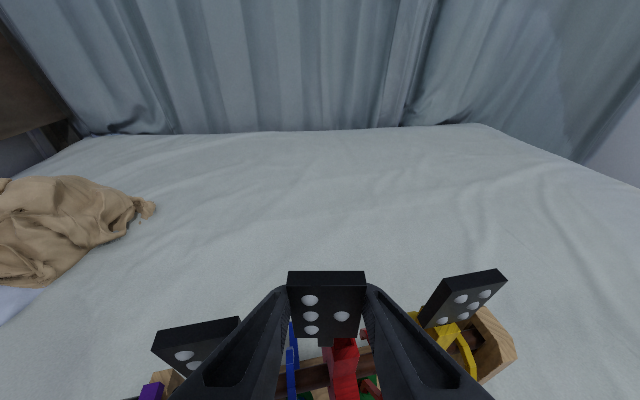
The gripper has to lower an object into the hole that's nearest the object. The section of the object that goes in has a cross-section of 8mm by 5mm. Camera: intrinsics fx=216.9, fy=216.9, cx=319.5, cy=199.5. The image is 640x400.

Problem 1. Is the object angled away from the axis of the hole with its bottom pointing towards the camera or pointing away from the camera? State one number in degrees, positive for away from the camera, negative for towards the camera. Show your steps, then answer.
If it were straight, the object would be seen about 21° from end-on
It's seen about 21° from end-on
Its tail end leans 21 - 21 = 0°
=> 0
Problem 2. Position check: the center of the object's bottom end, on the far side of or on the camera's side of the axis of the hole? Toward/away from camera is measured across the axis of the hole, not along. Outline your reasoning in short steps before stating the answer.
Bottom at (325, 343), hole at (342, 339)
Gap along the axis ≈ 3.1 mm
Pushed straight in, it lands at (325, 346)
Its miss has a component of 9.3 px towards the camera
Scale that way ≈ 2.03 px/mm
Offset = 9.3 / 2.03 = 4.6 mm
=> camera's side
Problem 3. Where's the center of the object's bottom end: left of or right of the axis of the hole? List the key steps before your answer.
Bottom at (325, 343), hole at (342, 339)
Gap along the axis ≈ 3.1 mm
Pushed straight in, it lands at (325, 346)
Its miss has a component of 16.6 px left
Scale that way ≈ 1.85 px/mm
Offset = 16.6 / 1.85 = 9.0 mm
=> left
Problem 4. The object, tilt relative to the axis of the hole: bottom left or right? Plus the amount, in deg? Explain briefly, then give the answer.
Bottom at (325, 343)
50 mm back along its center line: (326, 288)
If it were straight, that would be at (327, 289)
The difference has a component of 1.4 px left
At about 2.52 px/mm, that's 1.4 / 2.52 = 0.6 mm
Its tail end leans asin(0.6 / 50) = 1° that way, so its bottom points right
=> 1° right
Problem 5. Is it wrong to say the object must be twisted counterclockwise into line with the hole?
No
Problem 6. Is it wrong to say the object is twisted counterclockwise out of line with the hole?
Yes
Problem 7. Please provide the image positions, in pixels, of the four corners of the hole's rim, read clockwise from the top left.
(332, 335), (349, 331), (353, 345), (335, 349)
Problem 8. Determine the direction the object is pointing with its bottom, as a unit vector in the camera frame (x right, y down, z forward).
[0.01, 0.82, 0.57]
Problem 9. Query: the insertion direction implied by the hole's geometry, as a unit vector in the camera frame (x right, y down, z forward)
[0.00, 0.82, 0.58]
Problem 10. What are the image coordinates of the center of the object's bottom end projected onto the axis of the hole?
(342, 337)
